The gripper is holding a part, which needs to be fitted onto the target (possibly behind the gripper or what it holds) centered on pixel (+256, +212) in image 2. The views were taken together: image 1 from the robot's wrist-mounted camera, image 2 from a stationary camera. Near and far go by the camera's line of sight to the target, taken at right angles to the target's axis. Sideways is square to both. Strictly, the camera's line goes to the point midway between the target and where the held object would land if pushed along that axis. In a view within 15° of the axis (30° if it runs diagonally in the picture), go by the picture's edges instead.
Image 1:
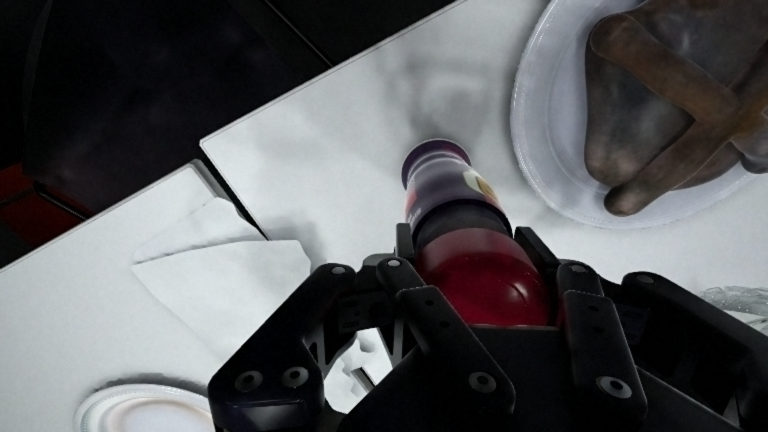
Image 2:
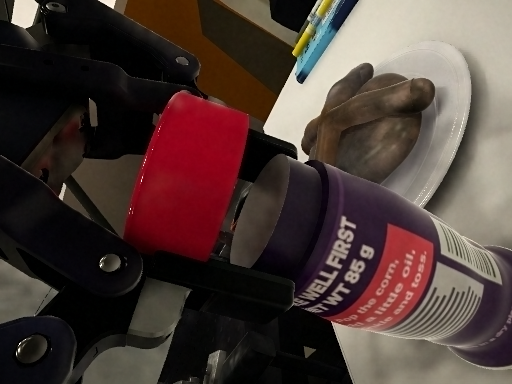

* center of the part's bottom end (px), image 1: (469, 284)
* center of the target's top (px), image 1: (466, 258)
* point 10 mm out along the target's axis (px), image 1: (470, 272)
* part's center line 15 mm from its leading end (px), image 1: (476, 306)
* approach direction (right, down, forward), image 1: [0.00, -0.45, 0.89]
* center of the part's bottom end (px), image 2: (220, 194)
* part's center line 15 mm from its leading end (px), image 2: (172, 179)
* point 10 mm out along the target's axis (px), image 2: (228, 201)
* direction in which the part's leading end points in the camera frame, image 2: [0.93, 0.30, 0.21]
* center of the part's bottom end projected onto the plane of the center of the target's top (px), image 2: (260, 210)
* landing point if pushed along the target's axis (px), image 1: (463, 264)
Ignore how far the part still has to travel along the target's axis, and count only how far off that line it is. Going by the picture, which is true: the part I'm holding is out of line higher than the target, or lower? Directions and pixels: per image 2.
higher
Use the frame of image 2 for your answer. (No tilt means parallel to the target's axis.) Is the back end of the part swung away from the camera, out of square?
Yes
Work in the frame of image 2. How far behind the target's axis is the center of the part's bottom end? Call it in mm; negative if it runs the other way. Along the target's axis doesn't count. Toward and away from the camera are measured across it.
-3.1
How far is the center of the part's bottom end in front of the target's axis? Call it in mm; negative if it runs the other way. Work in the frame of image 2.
3.1
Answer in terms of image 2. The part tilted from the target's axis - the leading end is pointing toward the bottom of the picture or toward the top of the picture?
up
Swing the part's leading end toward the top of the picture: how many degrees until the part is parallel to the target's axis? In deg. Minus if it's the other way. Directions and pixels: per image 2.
-5
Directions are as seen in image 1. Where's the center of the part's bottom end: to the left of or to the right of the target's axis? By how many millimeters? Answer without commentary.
left, 2.1 mm
